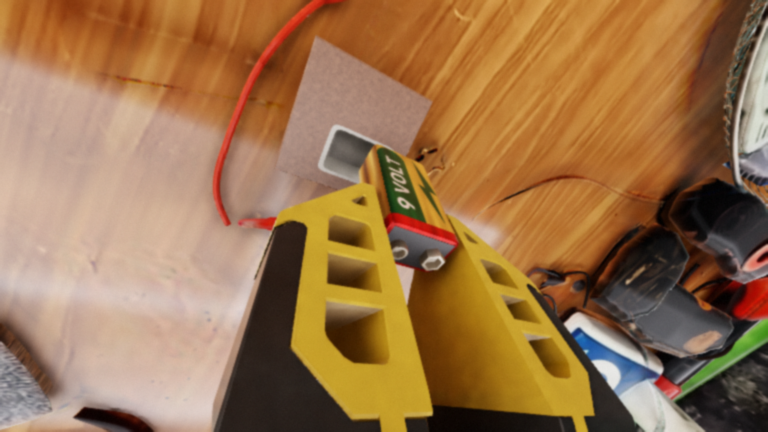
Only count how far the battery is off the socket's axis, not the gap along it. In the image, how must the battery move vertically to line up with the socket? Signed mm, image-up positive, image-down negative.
-1.5 mm

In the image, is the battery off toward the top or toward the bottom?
Top

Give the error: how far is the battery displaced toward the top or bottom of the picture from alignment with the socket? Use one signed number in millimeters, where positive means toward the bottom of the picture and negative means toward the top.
-1.5 mm

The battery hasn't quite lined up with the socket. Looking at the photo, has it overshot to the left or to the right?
It has overshot to the right.

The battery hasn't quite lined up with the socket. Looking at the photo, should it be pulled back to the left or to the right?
It should be pulled back to the left.

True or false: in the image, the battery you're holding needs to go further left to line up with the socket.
True

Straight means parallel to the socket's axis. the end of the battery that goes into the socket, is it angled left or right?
right

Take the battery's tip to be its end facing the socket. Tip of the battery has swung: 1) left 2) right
2

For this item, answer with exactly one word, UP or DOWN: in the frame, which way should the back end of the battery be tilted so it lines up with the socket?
UP

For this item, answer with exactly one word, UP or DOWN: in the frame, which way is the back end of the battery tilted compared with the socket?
DOWN
